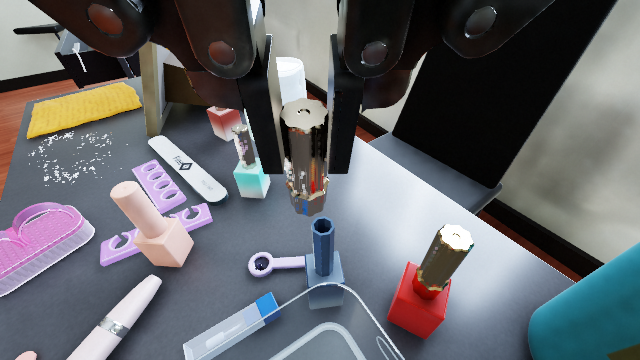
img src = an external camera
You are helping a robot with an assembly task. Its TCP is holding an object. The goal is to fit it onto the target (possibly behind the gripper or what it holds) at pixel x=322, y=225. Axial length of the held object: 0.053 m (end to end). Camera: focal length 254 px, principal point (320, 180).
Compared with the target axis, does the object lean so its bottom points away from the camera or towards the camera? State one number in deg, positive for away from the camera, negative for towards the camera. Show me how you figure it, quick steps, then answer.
Bottom at (308, 200)
50 mm back along its center line: (304, 120)
If it were straight, that would be at (301, 103)
The difference has a component of 14.5 px towards the camera
At about 1.5 px/mm, that's 14.5 / 1.5 = 9.7 mm
Its top leans asin(9.7 / 50) = 11° that way, so its bottom points away from the camera
Answer: 11
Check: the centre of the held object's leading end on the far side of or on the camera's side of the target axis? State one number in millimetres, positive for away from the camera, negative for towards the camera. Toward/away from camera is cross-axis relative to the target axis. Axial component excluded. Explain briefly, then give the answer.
Bottom at (308, 200), target at (322, 225)
Gap along the axis ≈ 26.6 mm
Pushed straight on, it lands at (311, 233)
Its miss has a component of 6.8 px towards the camera
Scale that way ≈ 1.49 px/mm
Offset = 6.8 / 1.49 = 4.6 mm
Answer: -4.6
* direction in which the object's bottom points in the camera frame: [-0.01, 0.58, 0.82]
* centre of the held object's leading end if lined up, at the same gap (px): (322, 193)
